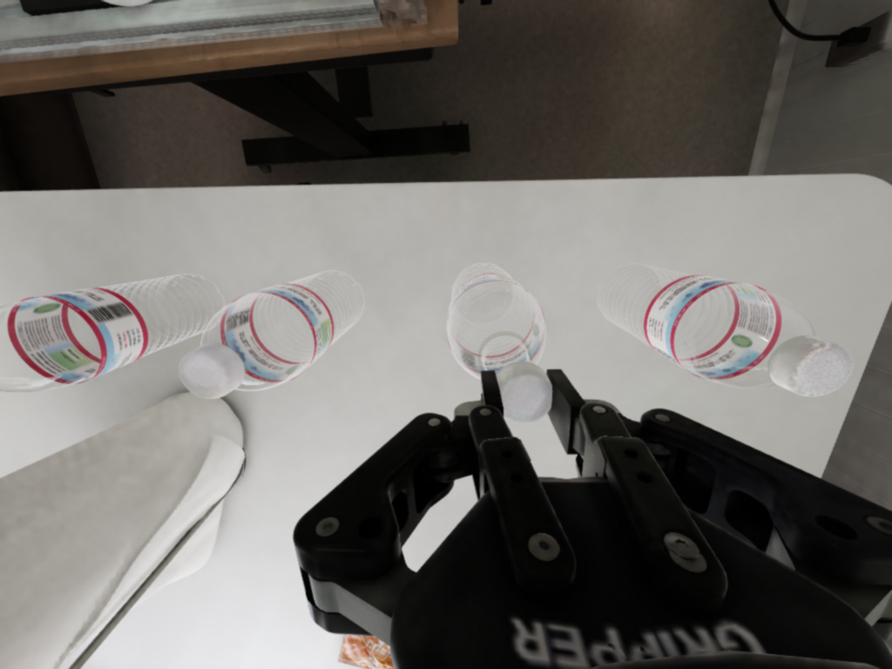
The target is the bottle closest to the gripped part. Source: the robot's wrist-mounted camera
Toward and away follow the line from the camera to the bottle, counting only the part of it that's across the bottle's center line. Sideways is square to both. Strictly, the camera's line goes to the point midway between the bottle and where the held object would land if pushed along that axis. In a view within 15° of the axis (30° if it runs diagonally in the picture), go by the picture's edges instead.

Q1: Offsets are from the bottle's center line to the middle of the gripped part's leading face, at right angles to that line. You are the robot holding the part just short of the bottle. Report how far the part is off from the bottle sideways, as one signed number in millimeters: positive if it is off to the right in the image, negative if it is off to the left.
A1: +2.3 mm

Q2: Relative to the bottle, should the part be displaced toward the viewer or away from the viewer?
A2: Toward the viewer

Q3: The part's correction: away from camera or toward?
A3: Toward the camera.

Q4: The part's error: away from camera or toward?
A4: Away from the camera.
